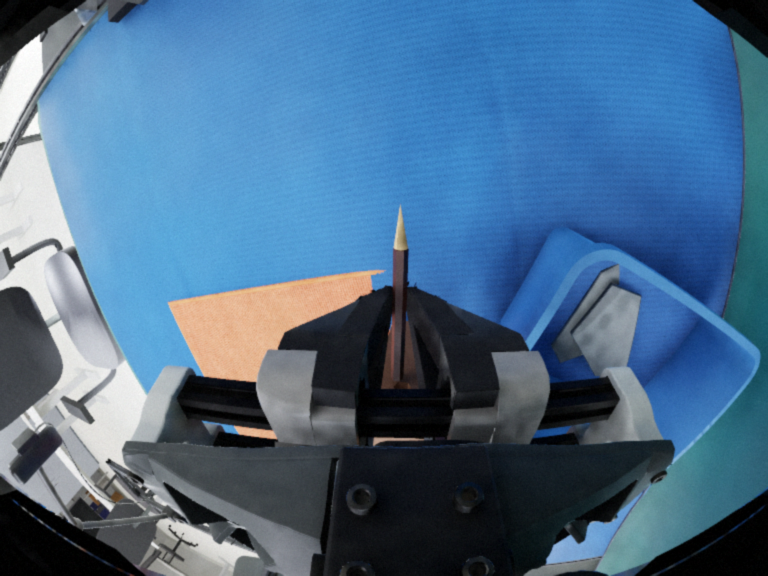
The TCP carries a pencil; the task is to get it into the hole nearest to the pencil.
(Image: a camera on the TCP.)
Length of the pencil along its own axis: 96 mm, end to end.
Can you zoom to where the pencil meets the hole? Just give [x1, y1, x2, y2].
[340, 310, 440, 410]
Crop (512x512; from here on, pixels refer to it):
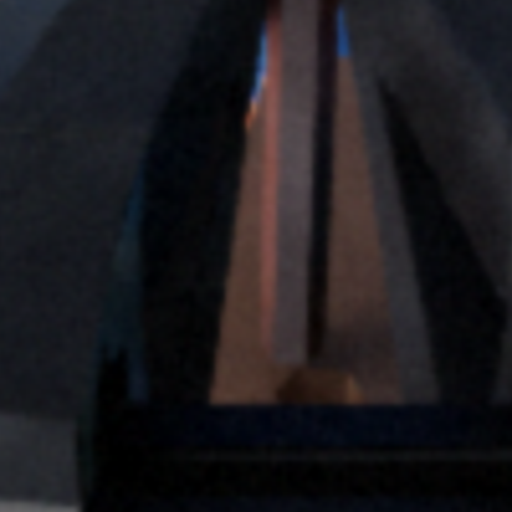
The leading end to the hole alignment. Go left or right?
right
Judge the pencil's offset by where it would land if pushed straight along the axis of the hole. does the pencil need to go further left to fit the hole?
no
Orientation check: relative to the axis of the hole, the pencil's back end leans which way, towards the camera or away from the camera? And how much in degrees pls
1° towards
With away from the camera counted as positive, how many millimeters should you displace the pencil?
-5.3 mm
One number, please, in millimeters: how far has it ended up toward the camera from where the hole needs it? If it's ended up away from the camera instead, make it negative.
-5.3 mm
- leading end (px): (292, 348)
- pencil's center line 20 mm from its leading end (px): (298, 203)
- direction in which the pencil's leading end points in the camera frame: [-0.01, 0.89, 0.45]
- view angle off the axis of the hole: 47°
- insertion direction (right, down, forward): [-0.02, 0.90, 0.44]
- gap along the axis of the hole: 2.3 mm
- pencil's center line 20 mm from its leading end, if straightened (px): (300, 201)
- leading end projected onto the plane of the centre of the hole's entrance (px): (291, 363)
